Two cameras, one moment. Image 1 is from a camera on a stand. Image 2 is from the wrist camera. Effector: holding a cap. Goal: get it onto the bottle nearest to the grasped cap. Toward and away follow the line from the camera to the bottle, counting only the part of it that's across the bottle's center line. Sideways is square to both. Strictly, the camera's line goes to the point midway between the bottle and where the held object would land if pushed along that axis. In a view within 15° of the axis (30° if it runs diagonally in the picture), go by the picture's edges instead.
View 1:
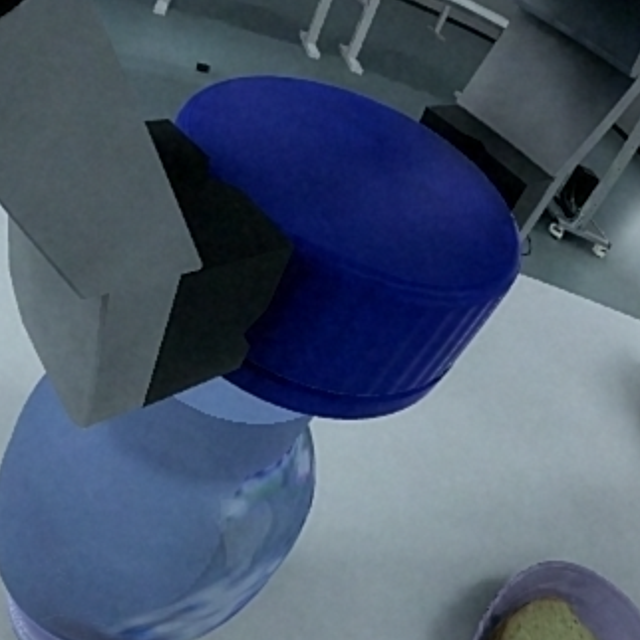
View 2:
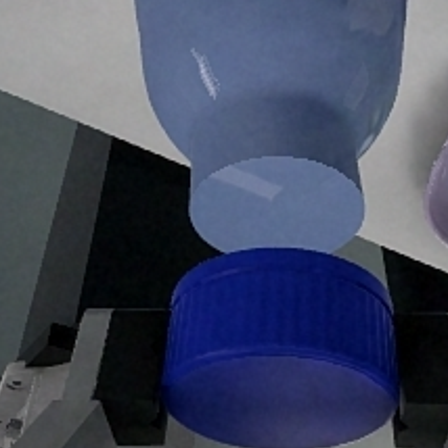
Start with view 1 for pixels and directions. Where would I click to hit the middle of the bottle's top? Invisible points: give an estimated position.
(234, 326)

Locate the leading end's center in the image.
(307, 279)

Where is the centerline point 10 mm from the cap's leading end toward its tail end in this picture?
(337, 216)

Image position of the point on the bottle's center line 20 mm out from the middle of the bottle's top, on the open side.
(283, 220)

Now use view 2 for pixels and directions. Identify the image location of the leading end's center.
(281, 308)

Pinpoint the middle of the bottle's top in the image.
(277, 214)

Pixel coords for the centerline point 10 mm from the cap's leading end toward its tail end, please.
(280, 361)

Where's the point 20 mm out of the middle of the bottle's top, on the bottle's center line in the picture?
(280, 308)

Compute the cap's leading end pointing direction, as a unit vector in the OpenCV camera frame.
[0.03, -0.65, 0.76]

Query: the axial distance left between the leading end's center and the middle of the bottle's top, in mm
16.2

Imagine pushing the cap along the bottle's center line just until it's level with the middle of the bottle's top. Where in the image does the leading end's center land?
(279, 235)

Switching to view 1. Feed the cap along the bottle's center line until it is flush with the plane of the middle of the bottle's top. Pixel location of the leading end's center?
(261, 360)

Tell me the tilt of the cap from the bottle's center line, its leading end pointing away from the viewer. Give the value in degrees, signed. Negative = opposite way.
3

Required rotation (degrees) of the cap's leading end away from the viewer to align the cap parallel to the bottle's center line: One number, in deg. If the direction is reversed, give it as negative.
-3

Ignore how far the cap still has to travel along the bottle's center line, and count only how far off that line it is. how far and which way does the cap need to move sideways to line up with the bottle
5.8 mm left

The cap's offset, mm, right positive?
5.8 mm

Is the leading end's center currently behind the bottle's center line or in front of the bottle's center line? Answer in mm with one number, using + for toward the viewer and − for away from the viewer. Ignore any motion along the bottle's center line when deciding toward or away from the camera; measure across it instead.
3.5

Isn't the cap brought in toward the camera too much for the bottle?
Yes

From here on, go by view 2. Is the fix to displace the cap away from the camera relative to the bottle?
No

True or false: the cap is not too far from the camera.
False

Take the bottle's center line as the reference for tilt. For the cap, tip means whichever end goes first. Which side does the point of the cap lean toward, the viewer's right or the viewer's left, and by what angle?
The viewer's right, 4°
